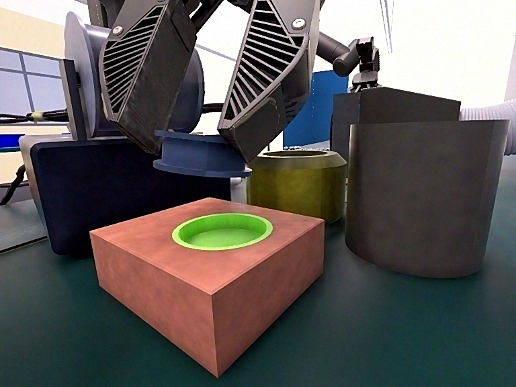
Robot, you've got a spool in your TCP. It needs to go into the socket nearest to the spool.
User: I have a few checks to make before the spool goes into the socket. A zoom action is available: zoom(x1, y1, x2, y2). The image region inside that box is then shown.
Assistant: zoom(60, 90, 310, 340)
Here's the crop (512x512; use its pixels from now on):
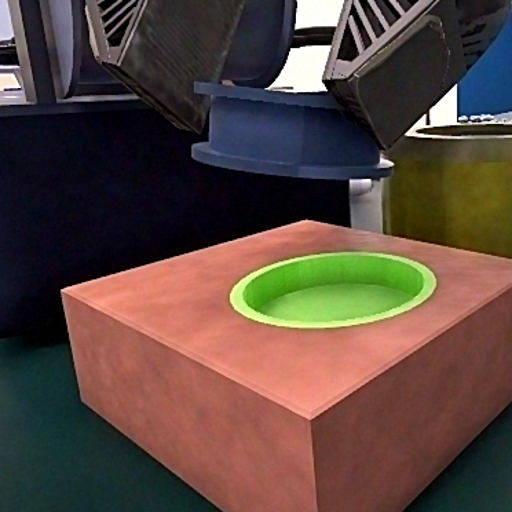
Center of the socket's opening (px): (335, 283)
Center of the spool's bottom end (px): (296, 163)
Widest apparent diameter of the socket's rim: 183 px
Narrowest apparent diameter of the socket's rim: 65 px
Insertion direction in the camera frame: [0.03, 0.97, 0.24]
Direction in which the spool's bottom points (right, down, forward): [-0.11, 0.98, 0.19]
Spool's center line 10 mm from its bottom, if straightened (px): (292, 114)
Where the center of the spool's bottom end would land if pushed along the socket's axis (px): (306, 302)
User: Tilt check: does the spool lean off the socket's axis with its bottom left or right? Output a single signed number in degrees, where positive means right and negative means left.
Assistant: -8
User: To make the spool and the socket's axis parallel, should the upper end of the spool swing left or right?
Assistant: Left
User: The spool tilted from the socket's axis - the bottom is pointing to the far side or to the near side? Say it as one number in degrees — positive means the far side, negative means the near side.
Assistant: -1
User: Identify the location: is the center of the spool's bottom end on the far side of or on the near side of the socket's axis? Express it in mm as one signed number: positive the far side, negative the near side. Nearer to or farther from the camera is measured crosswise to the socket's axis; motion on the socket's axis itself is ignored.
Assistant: -10.3
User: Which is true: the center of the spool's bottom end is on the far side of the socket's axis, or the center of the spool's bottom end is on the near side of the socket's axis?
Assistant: Near side
